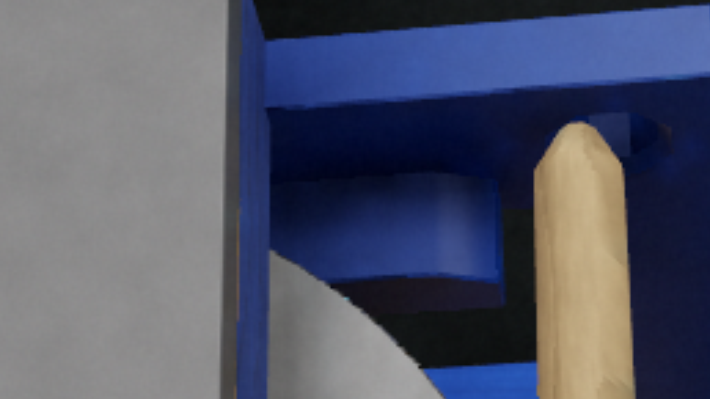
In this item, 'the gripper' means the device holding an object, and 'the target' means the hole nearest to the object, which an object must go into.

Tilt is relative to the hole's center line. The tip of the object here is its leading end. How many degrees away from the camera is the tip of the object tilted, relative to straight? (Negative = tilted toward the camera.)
14.4°
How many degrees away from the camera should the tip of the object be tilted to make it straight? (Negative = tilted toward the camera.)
-14.4°
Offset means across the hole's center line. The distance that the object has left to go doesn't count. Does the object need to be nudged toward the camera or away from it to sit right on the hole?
Away from it
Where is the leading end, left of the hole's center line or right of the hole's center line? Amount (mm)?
left, 3 mm
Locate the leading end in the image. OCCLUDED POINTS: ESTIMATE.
[577, 133]
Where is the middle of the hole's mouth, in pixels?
[608, 144]
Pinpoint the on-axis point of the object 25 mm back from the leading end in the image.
[584, 341]
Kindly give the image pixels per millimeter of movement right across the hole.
10.6
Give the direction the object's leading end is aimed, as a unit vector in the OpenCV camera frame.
[0.05, -0.72, 0.69]
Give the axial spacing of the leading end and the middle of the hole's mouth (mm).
3 mm
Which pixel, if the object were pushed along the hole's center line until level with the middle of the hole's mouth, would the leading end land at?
[576, 109]
